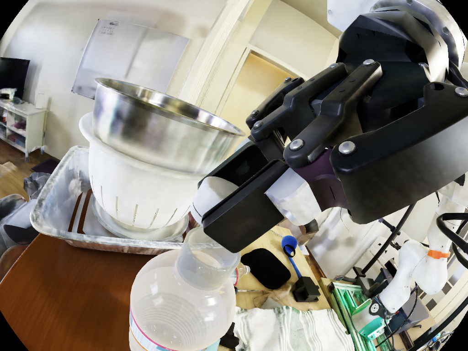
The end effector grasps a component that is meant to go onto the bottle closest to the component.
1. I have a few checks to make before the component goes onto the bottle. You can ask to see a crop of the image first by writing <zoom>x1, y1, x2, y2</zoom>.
<zoom>150, 160, 290, 300</zoom>
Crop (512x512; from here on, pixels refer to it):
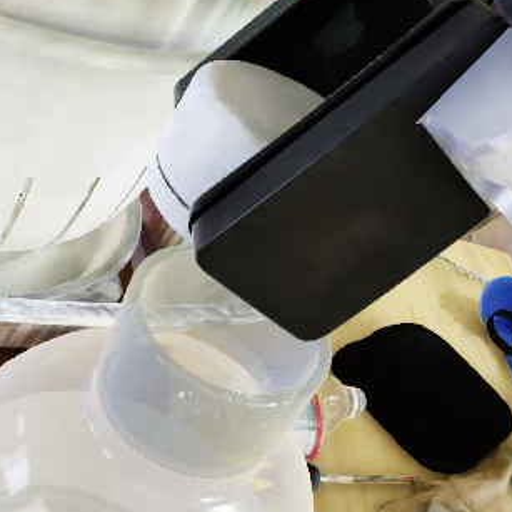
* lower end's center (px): [238, 210]
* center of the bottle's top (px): [234, 316]
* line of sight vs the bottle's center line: 50 degrees
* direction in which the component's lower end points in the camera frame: [-0.49, 0.83, 0.26]
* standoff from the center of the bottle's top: 5.9 mm
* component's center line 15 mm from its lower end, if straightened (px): [285, 114]

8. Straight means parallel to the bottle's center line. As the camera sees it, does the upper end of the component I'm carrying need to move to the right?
No

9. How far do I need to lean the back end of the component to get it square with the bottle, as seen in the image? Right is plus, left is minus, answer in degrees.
-4°

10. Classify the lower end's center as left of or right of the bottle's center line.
left

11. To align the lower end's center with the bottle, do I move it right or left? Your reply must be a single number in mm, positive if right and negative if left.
5.6

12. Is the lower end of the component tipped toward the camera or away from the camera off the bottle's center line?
toward

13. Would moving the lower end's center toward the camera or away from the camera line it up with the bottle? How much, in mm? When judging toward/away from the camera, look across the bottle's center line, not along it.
toward, 12.2 mm
